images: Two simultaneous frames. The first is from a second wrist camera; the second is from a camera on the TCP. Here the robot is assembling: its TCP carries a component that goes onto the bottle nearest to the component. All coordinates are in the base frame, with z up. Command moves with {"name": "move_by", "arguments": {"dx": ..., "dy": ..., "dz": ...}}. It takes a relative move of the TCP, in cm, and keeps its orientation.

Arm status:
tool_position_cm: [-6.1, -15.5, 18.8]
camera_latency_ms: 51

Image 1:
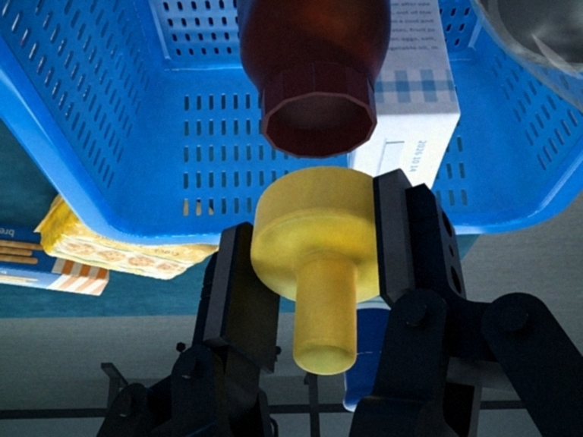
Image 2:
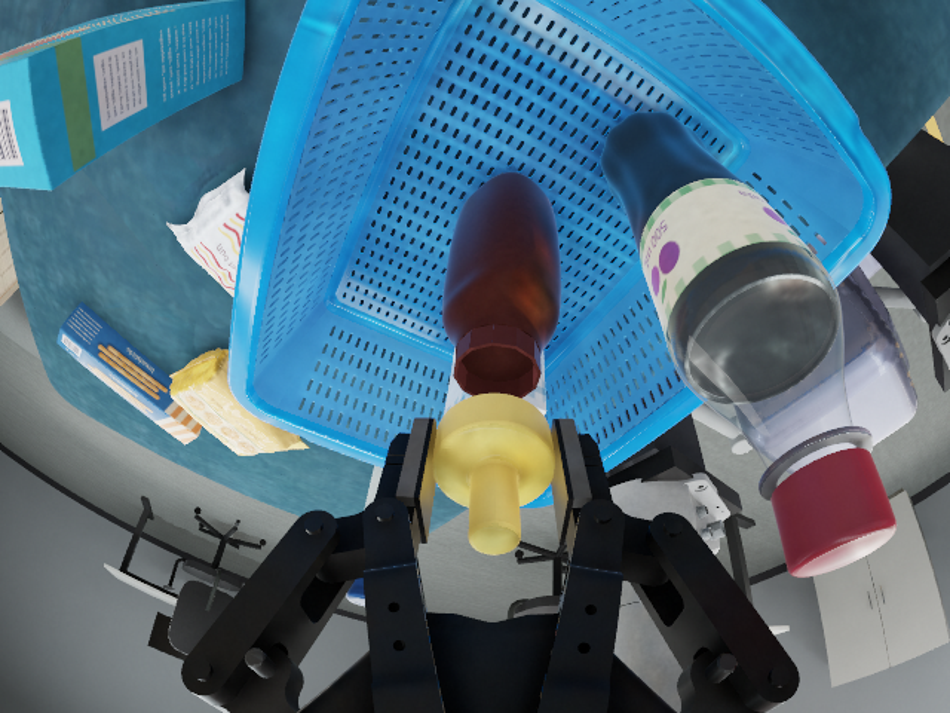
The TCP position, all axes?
[-6.1, -15.5, 18.8]
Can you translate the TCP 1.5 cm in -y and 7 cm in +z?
{"name": "move_by", "arguments": {"dx": 0.0, "dy": -1.5, "dz": 7.0}}
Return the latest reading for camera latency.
51 ms
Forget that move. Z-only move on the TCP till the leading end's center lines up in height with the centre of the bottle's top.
{"name": "move_by", "arguments": {"dx": 0.0, "dy": 0.0, "dz": -3.0}}
